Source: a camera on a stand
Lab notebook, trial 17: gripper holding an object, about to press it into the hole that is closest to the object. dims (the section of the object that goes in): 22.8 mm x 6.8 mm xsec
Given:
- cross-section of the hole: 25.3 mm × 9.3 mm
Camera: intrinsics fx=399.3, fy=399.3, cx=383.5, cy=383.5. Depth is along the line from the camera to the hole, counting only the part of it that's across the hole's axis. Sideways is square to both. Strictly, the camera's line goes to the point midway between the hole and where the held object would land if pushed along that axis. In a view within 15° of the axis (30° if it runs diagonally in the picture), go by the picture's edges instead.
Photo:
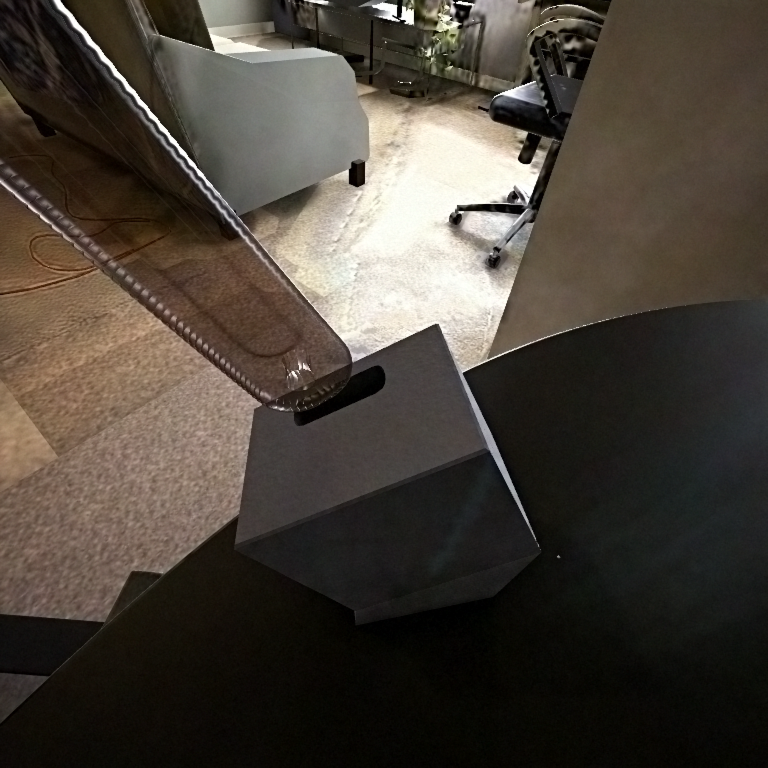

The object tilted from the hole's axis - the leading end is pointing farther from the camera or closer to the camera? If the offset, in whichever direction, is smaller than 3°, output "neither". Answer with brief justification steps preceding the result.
If it were straight, the object would be seen about 53° from end-on
It's seen about 48° from end-on
Its rear end leans 53 - 48 = 5° closer to the camera, so its leading end points farther from the camera
Answer: farther
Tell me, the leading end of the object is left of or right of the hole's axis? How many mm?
2.2 mm left
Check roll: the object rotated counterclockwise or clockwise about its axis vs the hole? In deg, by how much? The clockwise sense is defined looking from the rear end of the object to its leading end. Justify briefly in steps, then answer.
Across its leading end, its midline runs from (300, 409) to (350, 380)
Matched to the hole, that would run from (300, 406) to (350, 383)
So it's rolled about 7° counterclockwise
Answer: 7° counterclockwise
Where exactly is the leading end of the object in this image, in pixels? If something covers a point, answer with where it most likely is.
(325, 394)
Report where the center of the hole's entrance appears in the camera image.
(338, 395)
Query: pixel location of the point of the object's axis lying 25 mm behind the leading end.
(255, 325)
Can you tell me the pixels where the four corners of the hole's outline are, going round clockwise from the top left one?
(294, 402), (382, 361), (387, 388), (293, 430)
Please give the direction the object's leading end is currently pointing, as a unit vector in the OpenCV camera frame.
[0.42, 0.54, 0.73]
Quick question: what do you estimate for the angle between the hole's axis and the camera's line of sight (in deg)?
52
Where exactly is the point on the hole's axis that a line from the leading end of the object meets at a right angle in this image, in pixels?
(331, 387)
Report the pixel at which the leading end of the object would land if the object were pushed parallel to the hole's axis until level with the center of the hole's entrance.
(332, 402)
